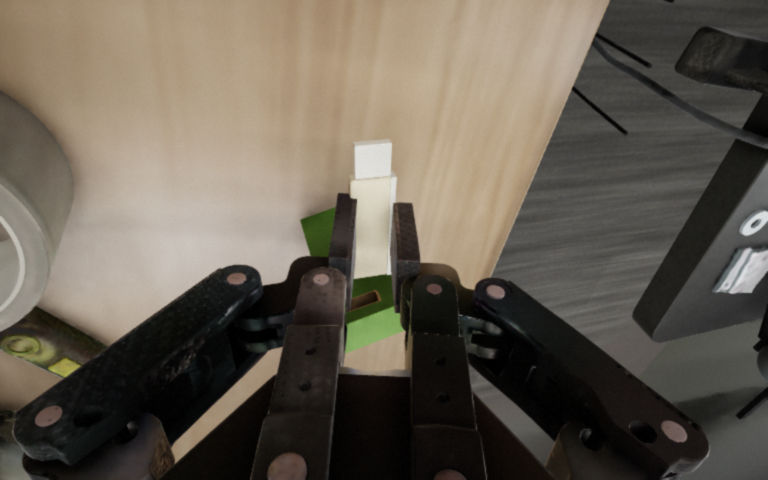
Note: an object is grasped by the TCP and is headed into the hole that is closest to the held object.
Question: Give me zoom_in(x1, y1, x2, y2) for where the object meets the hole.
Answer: zoom_in(210, 100, 450, 340)
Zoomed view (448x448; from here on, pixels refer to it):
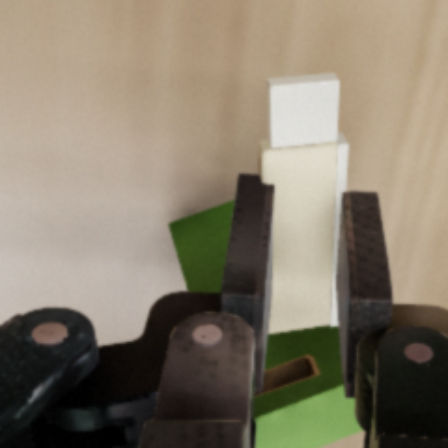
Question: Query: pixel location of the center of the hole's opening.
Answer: (277, 378)
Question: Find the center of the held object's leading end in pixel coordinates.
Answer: (300, 324)
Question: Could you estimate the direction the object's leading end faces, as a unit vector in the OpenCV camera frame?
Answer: [-0.02, 0.78, 0.62]
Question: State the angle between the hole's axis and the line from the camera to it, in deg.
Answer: 41
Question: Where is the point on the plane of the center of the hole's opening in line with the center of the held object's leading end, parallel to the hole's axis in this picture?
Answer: (317, 378)
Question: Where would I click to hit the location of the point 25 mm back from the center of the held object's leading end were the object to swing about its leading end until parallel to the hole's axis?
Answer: (272, 236)
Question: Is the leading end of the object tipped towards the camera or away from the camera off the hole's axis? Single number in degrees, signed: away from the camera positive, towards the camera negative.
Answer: -2
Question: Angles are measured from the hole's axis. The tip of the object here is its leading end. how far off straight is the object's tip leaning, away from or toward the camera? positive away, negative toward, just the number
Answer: -2°
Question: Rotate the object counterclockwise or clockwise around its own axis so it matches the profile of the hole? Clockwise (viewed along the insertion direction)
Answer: Counterclockwise
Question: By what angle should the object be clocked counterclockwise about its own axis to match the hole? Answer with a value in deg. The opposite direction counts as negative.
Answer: 3
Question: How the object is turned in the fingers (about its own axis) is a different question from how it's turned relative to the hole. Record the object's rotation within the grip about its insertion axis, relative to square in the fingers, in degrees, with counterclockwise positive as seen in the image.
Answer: +14°
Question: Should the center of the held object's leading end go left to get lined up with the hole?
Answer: Yes
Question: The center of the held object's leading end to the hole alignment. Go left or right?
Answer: Left
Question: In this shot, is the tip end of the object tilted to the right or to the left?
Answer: It's tilted to the left.
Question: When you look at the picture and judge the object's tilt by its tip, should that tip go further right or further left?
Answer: The tip should go further right.
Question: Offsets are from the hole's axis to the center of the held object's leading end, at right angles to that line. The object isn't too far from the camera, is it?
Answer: No, it isn't.
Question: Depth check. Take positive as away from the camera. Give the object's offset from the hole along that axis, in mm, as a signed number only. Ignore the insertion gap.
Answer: -4
